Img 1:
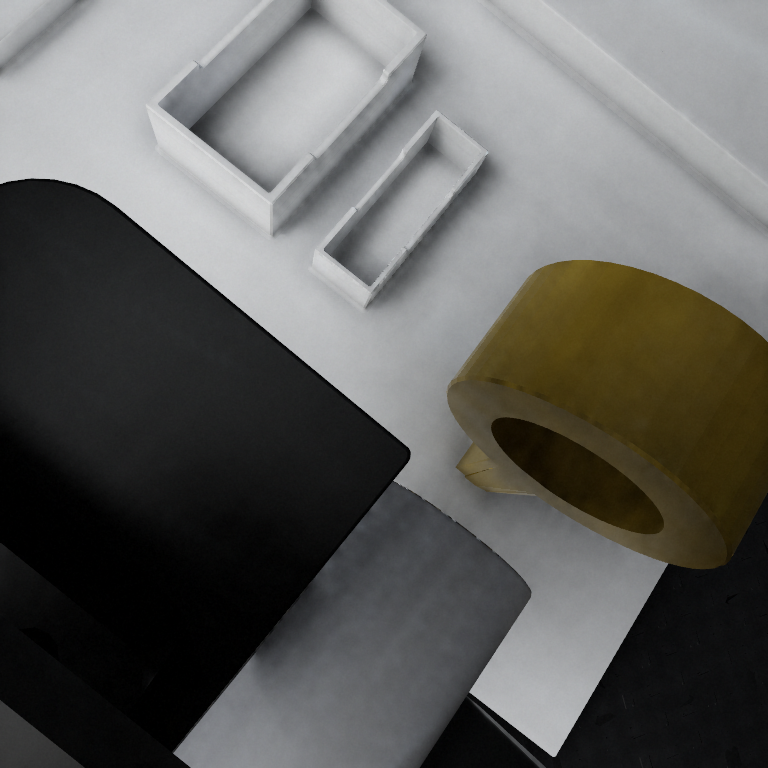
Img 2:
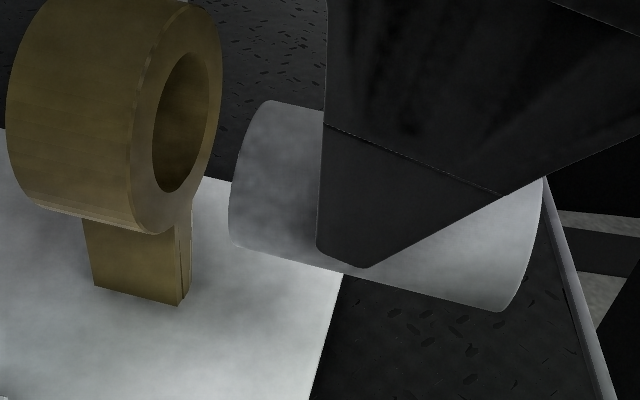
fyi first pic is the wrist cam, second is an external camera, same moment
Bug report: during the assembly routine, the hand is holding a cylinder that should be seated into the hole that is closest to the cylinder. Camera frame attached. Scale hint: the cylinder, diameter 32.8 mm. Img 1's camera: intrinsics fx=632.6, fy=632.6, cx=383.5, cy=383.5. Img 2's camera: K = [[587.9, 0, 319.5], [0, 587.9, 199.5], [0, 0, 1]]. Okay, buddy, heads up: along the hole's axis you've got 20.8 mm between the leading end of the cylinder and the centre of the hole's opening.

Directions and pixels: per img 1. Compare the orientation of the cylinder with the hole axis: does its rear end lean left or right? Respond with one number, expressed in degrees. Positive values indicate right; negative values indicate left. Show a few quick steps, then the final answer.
Leading end at [452, 531]
30 mm back along its center line: [344, 682]
If it were straight, that would be at [347, 684]
The difference has a component of 2.7 px left
At about 6.36 px/mm, that's 2.7 / 6.36 = 0.4 mm
Its rear end leans asin(0.4 / 30) = 1° that way, so its leading end points right
=> -1

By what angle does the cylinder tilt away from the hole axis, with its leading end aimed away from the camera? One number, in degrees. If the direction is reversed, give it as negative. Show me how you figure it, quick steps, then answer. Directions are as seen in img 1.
If it were straight, the cylinder would be seen about 83° from end-on
It's seen about 83° from end-on
Its rear end leans 83 - 83 = 0°
=> 0

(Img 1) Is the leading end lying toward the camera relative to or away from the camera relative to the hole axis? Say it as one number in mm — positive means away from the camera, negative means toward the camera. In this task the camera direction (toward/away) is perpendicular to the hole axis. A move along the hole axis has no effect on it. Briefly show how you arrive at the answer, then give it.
Img 1: leading end at [452, 531], hole at [571, 476]
Img 2: leading end at [251, 172], hole at [183, 123]
Let g be the gap along the axis, d the offset away from img 1's camera, and s the offset to the right in img 1
s ≈ -11.6 mm
In img 1 it looks 19.0 mm out along the axis: 0.96 g + 0.29 d + 0.01 s = 19.0
In img 2 it looks 7.4 mm across the axis (down is positive): 0.64 d - 0.77 s = 7.4
Solving: g = 20.6 mm, d = -2.4 mm
=> -2.4

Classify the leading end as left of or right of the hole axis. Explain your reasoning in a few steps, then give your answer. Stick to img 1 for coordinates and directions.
Leading end at [452, 531], hole at [571, 476]
Gap along the axis ≈ 20.8 mm
Pushed straight in, it lands at [517, 436]
Its miss has a component of 66.7 px left
Scale that way ≈ 5.76 px/mm
Offset = 66.7 / 5.76 = 11.6 mm
=> Left
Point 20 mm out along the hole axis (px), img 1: [510, 569]
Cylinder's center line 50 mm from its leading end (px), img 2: [476, 226]
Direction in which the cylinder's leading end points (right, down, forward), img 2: [-0.97, -0.23, 0.11]
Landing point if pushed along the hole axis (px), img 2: [162, 152]
